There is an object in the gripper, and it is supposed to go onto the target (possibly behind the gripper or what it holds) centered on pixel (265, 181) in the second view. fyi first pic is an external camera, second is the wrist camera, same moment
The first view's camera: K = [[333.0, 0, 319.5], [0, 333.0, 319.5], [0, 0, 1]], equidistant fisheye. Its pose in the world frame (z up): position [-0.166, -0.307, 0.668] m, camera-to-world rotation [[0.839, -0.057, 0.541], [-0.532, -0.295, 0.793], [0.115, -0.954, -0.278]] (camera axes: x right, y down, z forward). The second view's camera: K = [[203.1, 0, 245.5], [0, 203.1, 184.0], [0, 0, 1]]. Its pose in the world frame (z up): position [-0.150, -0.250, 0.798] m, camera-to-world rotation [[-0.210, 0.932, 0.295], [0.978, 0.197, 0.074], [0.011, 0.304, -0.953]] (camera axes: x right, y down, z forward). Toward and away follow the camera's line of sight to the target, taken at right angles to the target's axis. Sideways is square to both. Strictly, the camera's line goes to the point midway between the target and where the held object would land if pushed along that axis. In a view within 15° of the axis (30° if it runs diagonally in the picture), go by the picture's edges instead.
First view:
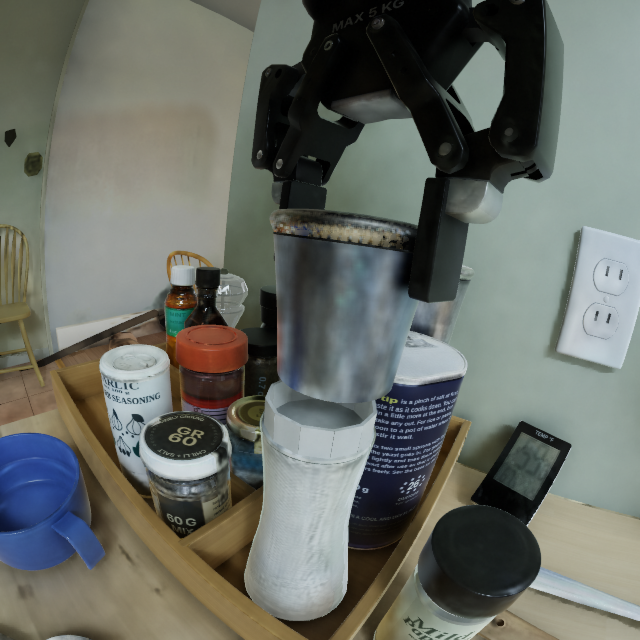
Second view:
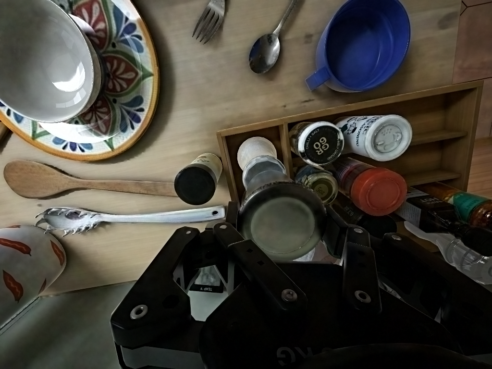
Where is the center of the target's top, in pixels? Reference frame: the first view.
(321, 398)
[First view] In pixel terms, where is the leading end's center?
(335, 374)
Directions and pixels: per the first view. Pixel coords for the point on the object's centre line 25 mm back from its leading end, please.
(343, 316)
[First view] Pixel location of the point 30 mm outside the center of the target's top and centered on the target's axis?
(331, 325)
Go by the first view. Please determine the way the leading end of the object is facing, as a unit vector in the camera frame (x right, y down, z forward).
[-0.12, 0.96, 0.26]
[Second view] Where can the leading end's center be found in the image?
(270, 193)
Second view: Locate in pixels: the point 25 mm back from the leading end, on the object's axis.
(274, 203)
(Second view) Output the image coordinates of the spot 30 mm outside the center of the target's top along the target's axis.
(269, 191)
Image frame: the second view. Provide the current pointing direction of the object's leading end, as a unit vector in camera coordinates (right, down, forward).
[-0.02, -0.32, 0.95]
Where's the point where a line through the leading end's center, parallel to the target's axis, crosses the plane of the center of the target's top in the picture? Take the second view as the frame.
(269, 191)
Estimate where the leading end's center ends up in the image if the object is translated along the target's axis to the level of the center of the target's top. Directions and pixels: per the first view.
(333, 386)
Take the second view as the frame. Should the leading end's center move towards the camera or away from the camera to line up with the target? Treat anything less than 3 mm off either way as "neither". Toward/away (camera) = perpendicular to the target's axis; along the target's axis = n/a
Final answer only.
Towards
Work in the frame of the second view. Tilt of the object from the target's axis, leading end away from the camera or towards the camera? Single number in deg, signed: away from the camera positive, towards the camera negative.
-1
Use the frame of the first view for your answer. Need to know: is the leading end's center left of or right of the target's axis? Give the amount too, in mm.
4 mm right
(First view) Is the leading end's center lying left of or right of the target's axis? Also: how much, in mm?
4 mm right
